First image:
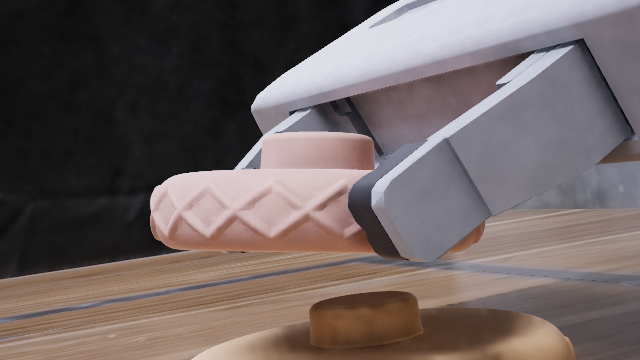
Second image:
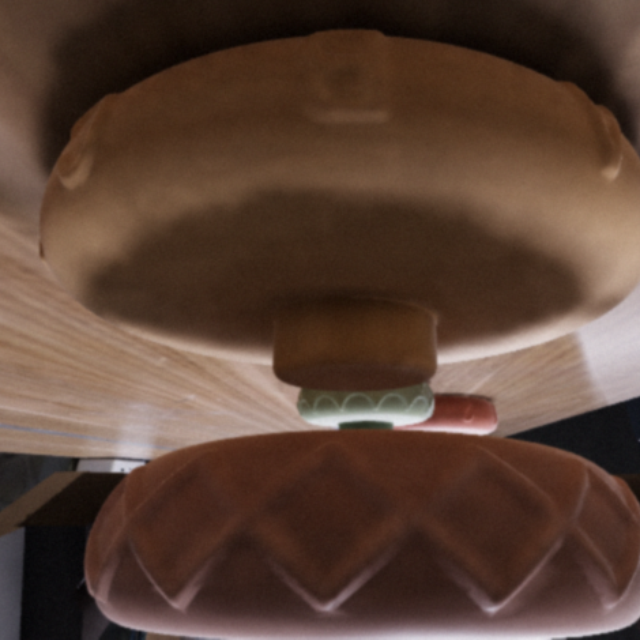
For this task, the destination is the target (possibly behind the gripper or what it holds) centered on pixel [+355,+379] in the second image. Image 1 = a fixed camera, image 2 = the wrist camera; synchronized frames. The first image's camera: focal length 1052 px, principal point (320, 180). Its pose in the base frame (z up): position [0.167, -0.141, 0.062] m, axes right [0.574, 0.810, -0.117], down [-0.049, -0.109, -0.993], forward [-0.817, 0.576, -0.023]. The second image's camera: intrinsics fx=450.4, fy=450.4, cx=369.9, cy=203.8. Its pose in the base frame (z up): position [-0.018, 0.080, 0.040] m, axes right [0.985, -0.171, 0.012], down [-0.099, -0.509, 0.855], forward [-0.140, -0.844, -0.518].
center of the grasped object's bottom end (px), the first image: (316, 250)
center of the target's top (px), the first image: (362, 299)
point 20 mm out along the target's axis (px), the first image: (352, 215)
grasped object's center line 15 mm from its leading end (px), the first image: (317, 185)
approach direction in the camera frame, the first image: [0.12, 0.99, 0.02]
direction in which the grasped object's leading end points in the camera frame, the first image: [-0.01, 1.00, -0.05]
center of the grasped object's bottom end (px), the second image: (371, 479)
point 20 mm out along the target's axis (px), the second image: (354, 538)
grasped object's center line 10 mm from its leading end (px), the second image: (371, 557)
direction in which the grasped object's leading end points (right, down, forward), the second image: [0.00, -0.77, 0.64]
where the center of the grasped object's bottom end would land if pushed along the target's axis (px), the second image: (370, 391)
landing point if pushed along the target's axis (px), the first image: (323, 308)

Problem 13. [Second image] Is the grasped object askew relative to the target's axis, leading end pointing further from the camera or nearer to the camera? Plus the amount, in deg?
further, 9°

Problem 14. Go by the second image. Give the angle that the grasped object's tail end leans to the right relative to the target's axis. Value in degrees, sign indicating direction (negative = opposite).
-1

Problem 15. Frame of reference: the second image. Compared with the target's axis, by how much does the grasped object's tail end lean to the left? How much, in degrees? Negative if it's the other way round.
1

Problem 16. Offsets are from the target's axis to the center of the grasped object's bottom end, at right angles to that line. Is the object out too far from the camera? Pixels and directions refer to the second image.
Yes

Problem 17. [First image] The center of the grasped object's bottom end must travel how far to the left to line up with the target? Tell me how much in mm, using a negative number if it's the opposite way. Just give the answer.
-9.2

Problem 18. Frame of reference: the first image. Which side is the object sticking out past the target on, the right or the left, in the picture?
left

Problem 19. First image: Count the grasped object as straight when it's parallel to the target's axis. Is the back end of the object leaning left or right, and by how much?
Right, 7°

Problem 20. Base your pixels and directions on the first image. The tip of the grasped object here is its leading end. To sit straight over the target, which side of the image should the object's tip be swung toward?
Right
